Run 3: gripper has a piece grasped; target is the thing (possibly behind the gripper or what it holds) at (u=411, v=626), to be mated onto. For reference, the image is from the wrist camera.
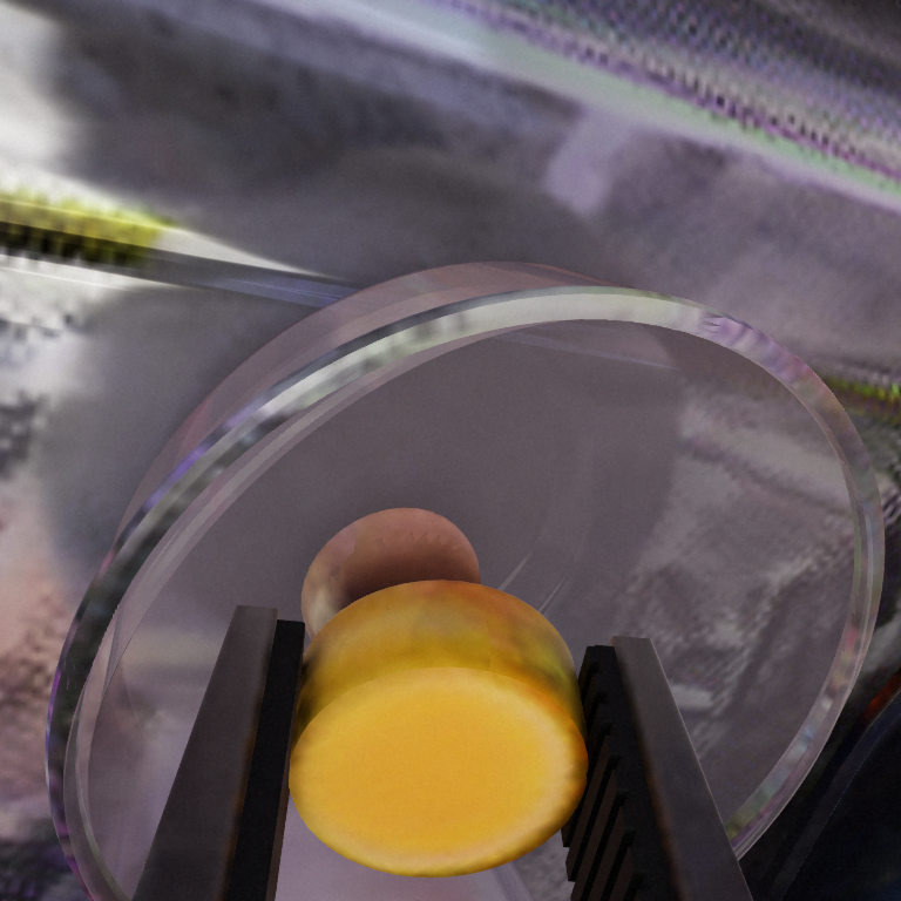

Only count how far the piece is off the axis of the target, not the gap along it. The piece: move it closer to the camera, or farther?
Farther

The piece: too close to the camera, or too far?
Too close

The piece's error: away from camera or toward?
Toward the camera.

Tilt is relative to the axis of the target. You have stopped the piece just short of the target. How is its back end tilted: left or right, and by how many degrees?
Left, 17°

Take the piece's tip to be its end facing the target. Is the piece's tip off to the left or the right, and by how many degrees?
The right, 17°

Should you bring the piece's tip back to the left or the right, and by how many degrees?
The left, 17°
